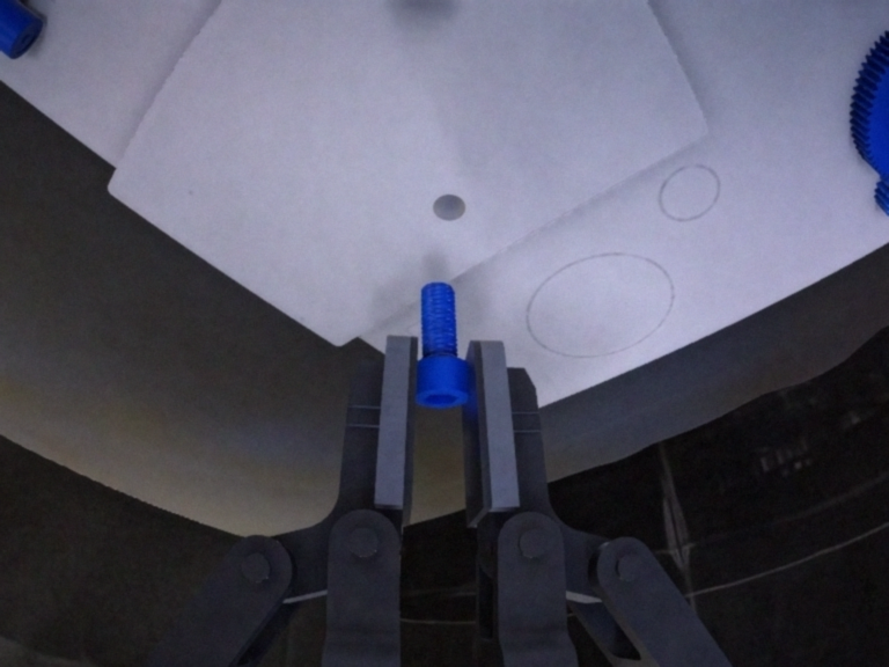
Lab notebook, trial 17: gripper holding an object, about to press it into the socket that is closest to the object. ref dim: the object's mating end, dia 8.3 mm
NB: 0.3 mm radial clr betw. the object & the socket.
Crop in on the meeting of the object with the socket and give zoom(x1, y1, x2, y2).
zoom(240, 140, 560, 460)
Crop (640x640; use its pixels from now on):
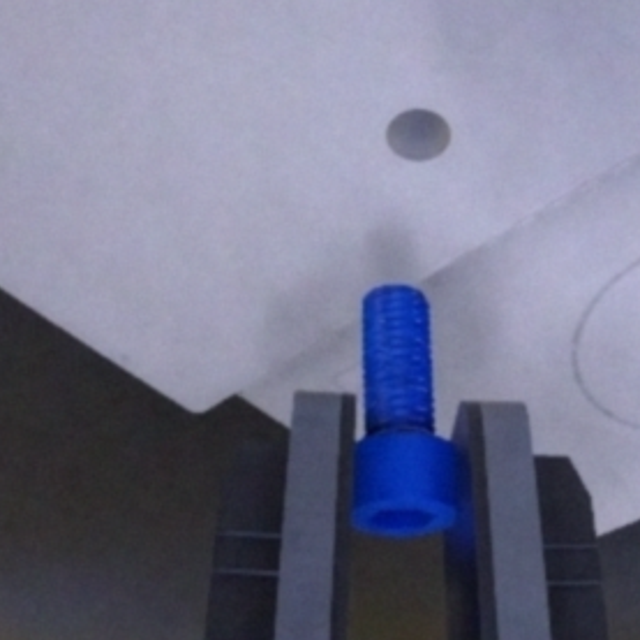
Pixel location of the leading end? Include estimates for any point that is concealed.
[395, 302]
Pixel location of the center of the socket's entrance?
[418, 136]
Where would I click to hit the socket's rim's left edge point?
[386, 136]
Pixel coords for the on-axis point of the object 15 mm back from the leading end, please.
[399, 411]
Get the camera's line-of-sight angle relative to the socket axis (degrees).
35
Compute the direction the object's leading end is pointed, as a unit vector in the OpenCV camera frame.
[-0.04, -0.89, 0.45]
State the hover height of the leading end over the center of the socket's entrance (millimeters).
27.5
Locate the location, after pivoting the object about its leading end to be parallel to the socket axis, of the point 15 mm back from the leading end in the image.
[393, 395]
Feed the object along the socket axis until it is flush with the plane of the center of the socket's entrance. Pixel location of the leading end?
[398, 168]
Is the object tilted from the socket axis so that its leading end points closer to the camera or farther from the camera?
closer
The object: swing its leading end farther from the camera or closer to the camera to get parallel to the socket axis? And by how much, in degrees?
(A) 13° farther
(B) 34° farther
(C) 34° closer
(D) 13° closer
A
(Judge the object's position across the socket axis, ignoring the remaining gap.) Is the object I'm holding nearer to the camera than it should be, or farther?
It's farther than it should be.
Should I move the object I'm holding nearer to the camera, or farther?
I should move it nearer.
